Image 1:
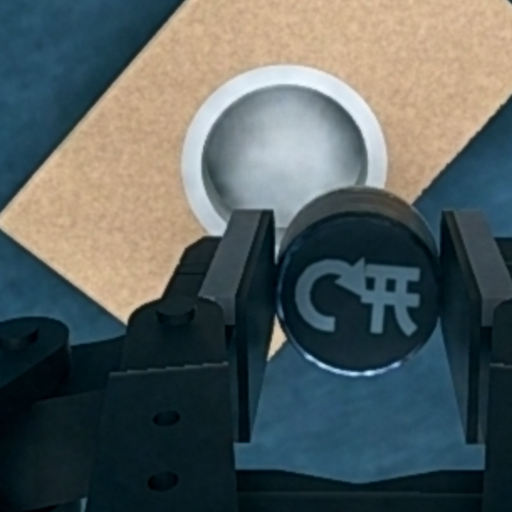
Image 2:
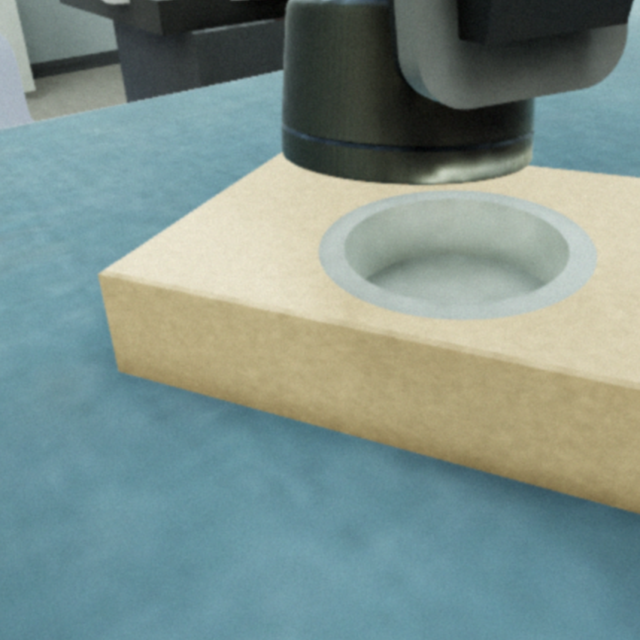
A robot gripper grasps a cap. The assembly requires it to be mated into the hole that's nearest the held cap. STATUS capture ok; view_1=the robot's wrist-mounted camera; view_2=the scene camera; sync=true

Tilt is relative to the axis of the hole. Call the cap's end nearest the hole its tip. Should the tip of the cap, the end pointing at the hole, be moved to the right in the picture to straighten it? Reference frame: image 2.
Yes
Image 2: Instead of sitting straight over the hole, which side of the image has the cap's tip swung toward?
Left
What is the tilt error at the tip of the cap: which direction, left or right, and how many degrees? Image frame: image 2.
Left, 2°
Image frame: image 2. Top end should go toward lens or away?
toward
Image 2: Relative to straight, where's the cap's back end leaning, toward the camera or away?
It's leaning away from the camera.
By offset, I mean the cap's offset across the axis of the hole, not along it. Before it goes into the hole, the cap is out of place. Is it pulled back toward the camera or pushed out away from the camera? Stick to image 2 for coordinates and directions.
Pulled back
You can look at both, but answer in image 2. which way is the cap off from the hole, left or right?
left
